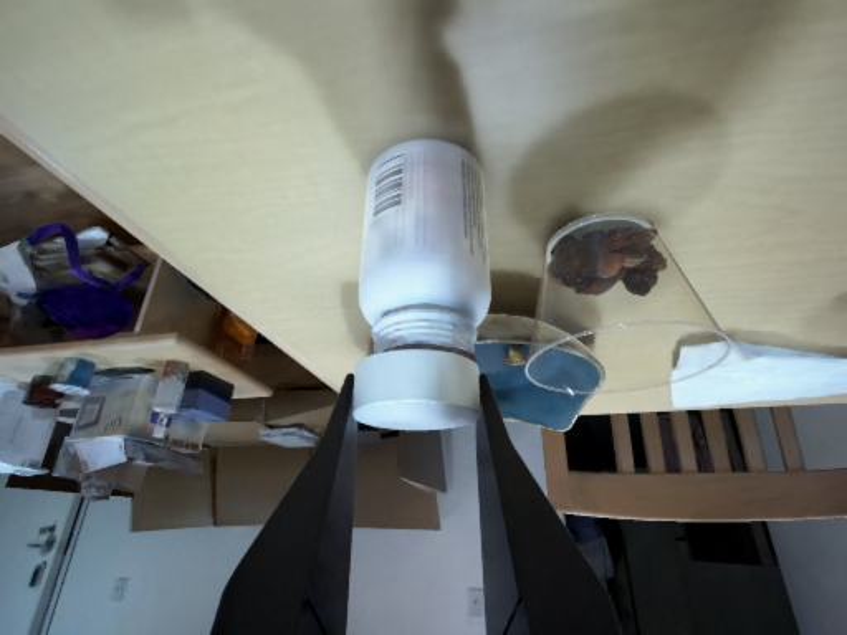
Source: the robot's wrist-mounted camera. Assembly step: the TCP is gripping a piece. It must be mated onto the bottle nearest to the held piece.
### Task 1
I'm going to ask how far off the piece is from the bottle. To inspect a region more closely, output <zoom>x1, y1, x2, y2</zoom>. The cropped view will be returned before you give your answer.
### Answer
<zoom>280, 250, 510, 480</zoom>
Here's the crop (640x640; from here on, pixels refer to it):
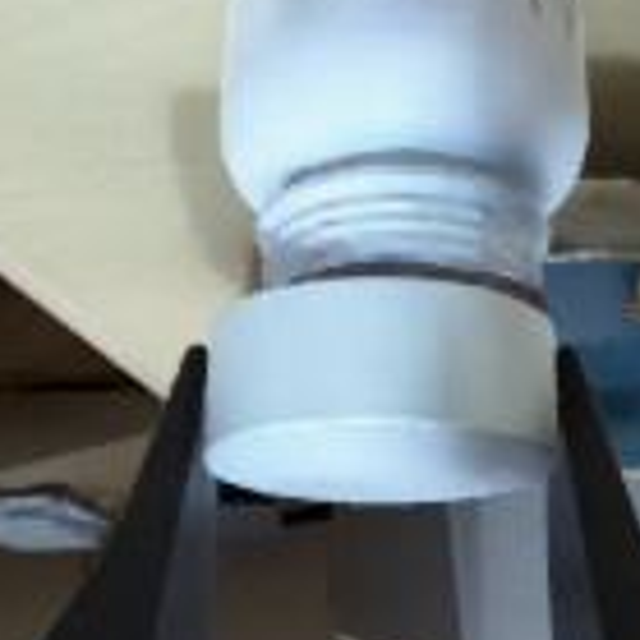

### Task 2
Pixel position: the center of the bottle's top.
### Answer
(404, 322)

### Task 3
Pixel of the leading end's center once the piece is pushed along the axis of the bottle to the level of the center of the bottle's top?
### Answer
(382, 327)

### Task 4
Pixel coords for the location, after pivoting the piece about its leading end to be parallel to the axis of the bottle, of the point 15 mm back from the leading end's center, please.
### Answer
(380, 452)

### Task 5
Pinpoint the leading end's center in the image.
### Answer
(381, 337)

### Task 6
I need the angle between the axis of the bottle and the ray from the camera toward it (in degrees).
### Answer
69°

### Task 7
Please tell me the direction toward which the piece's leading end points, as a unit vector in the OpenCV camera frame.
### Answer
[0.00, -0.91, 0.42]

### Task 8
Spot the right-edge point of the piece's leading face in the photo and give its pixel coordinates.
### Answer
(553, 338)

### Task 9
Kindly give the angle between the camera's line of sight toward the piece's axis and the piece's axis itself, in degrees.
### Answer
72°

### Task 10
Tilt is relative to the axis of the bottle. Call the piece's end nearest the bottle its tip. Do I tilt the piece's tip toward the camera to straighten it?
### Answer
No.

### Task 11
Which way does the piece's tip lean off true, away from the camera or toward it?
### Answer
Toward
